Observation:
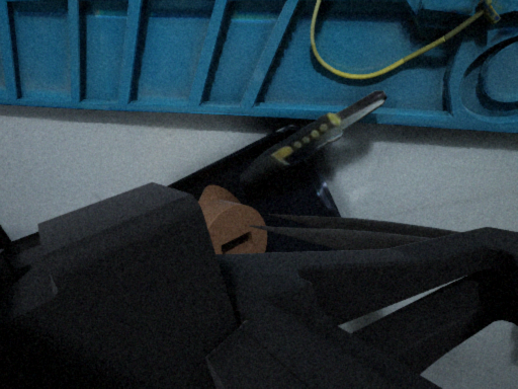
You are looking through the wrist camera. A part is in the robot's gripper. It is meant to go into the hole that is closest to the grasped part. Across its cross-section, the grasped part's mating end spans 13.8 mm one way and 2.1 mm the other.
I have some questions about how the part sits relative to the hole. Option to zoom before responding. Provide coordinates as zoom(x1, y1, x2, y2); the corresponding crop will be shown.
zoom(200, 130, 380, 310)
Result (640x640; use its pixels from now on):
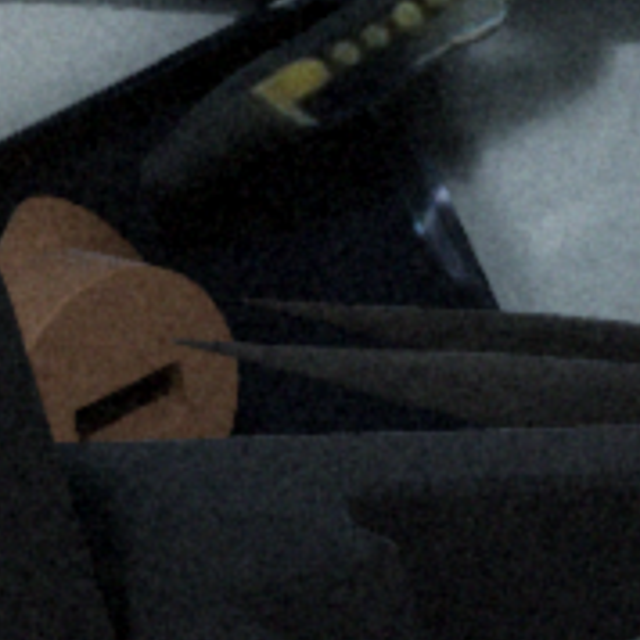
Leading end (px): (208, 319)
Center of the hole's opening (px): (133, 408)
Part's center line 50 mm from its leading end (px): (598, 380)
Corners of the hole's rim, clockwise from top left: (71, 413), (179, 358), (188, 403), (83, 460)
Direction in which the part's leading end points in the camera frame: [-0.74, -0.06, 0.67]
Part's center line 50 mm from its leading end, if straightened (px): (562, 417)
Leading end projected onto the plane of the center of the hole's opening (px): (132, 298)
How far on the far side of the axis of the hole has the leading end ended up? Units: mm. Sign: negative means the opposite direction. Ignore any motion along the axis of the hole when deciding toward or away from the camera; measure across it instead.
-6.4
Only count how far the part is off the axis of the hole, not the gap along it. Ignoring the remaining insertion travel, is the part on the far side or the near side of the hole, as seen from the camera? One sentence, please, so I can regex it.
It is on the near side.
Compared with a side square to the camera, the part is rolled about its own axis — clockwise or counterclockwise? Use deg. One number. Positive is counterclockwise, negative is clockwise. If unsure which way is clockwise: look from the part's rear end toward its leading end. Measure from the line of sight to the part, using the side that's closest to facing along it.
+28
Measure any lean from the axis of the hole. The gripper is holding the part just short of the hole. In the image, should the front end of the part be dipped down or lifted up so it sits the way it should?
up
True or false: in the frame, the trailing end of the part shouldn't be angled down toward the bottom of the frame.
False
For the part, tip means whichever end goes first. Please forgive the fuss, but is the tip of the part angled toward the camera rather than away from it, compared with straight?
Yes
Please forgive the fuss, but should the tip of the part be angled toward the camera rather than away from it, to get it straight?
No
